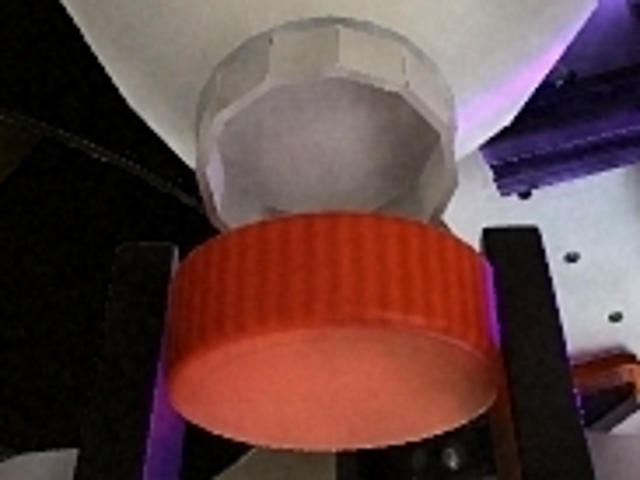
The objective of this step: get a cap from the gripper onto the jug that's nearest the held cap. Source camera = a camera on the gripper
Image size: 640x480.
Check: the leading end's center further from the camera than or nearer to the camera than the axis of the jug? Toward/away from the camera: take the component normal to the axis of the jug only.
Further
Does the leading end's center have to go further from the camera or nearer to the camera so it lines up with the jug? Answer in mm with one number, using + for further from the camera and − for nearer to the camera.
-6.9
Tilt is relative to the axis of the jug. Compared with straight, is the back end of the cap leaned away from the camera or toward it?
Away from the camera
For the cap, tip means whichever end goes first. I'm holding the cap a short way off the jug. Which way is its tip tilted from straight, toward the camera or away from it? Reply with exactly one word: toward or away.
toward
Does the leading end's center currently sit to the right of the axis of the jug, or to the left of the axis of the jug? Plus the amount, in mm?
Right, 0.2 mm
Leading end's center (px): [332, 284]
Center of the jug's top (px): [328, 177]
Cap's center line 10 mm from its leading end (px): [334, 368]
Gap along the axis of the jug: 11.5 mm
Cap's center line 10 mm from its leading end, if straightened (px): [334, 351]
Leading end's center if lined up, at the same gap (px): [330, 242]
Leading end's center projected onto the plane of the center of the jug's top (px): [331, 218]
